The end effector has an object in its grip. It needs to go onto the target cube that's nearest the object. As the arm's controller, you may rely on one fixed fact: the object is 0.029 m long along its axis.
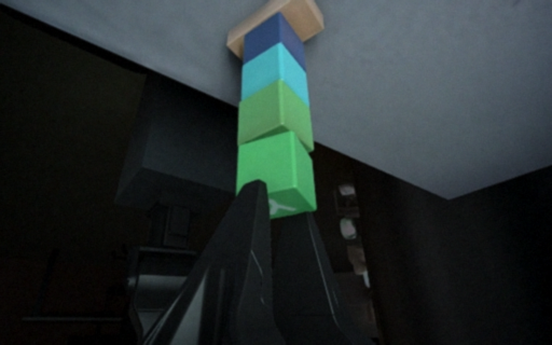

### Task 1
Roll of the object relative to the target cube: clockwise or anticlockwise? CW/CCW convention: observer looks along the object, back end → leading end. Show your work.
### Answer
Across its leading end, its midline runs from (251, 159) to (303, 145)
Matched to the target cube, that would run from (254, 162) to (300, 142)
So it's rolled about 13° clockwise
Final answer: clockwise

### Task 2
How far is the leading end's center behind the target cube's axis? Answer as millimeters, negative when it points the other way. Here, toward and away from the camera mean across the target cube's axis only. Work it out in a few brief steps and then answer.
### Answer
Leading end at (276, 152), target cube at (276, 148)
Gap along the axis ≈ 2.1 mm
Pushed straight on, it lands at (276, 149)
Its miss has a component of 0.4 px away from the viewer
Scale that way ≈ 1.08 px/mm
Offset = 0.4 / 1.08 = 0.4 mm
Final answer: +0.4

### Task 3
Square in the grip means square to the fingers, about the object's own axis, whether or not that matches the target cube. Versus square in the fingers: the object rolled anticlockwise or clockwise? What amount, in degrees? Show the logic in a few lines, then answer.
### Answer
Across its leading end, its midline runs from (251, 159) to (303, 145)
Square in the fingers, that would run from (255, 162) to (299, 141)
So it's rolled about 15° clockwise
Final answer: 15° clockwise

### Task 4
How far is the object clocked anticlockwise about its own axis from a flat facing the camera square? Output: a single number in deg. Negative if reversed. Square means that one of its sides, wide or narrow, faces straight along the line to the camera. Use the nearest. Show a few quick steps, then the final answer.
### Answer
Across its leading end, its midline runs from (251, 159) to (303, 145)
Square to the camera, that would run from (247, 153) to (305, 151)
So it's rolled about 23° anticlockwise
Final answer: +23
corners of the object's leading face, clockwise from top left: (236, 144), (292, 128), (312, 159), (263, 171)
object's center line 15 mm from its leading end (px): (277, 178)
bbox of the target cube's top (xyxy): [235, 123, 315, 168]
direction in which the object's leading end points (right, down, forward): [-0.02, -0.87, 0.49]
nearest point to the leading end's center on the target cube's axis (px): (276, 152)
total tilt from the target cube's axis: 1°
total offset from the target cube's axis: 0.4 mm
